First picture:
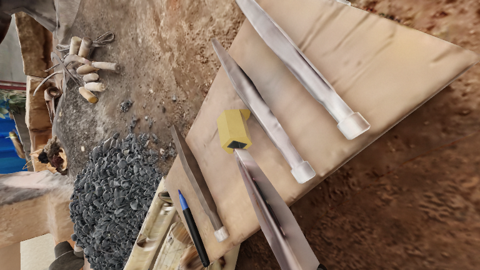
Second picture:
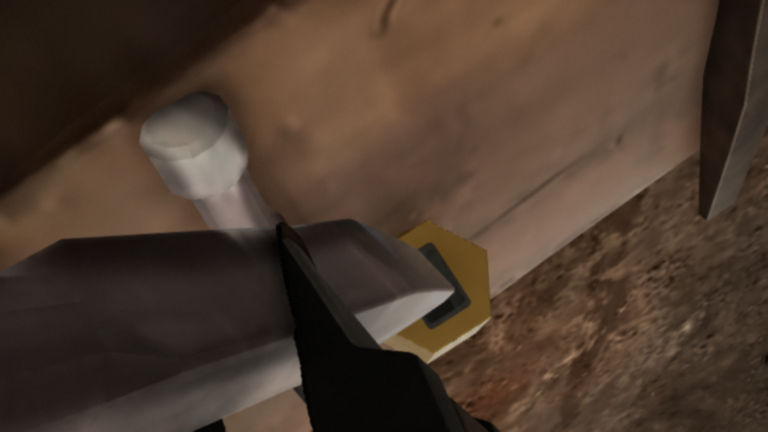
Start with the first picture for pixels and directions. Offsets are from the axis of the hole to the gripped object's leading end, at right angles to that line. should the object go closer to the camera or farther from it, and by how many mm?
closer to the camera, 1.5 mm
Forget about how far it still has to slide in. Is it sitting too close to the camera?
No
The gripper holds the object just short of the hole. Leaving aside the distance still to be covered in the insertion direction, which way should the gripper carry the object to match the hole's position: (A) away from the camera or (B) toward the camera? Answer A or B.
B
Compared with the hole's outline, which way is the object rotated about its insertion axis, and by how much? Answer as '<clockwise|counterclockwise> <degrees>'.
counterclockwise 11
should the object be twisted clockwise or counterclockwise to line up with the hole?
clockwise
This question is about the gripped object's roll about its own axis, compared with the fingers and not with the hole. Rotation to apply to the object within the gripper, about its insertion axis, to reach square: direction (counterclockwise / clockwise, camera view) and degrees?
clockwise, 10°
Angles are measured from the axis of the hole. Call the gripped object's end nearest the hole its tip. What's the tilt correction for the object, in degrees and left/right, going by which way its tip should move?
10° right
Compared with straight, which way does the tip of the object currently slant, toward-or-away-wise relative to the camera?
Away from the camera
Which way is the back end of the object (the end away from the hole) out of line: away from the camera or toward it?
Toward it
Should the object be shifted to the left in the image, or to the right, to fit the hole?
It should be shifted to the left.
